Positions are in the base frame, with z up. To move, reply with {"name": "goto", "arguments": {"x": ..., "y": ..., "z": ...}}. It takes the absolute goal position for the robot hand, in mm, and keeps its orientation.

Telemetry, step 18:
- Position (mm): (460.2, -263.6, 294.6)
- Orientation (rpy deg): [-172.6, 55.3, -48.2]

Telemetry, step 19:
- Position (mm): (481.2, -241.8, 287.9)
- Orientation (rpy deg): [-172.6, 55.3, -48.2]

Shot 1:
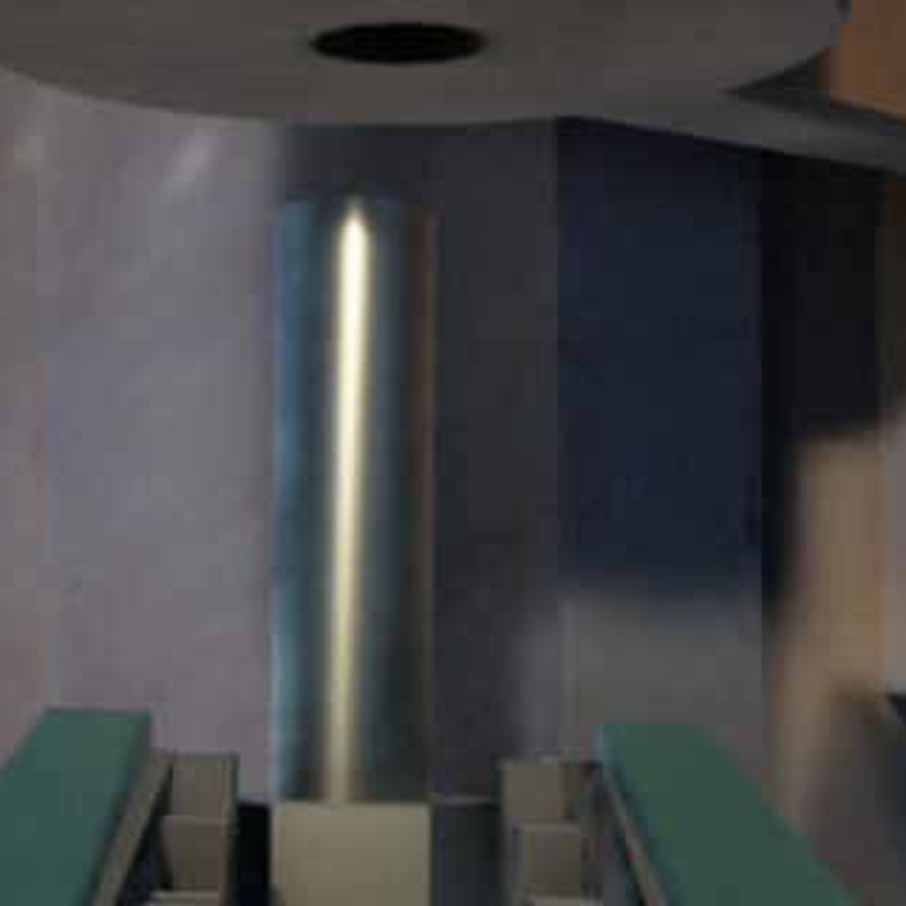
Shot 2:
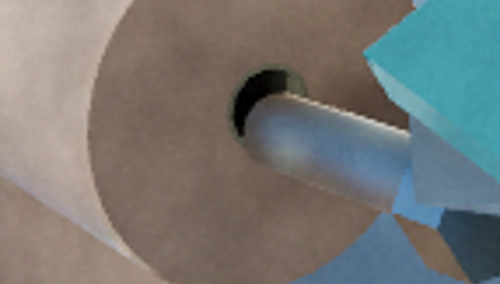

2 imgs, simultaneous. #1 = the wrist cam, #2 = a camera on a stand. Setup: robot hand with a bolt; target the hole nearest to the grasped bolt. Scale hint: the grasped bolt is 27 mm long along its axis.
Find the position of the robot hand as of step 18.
(460.2, -263.6, 294.6)

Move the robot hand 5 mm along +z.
{"name": "goto", "arguments": {"x": 481.2, "y": -241.8, "z": 292.9}}
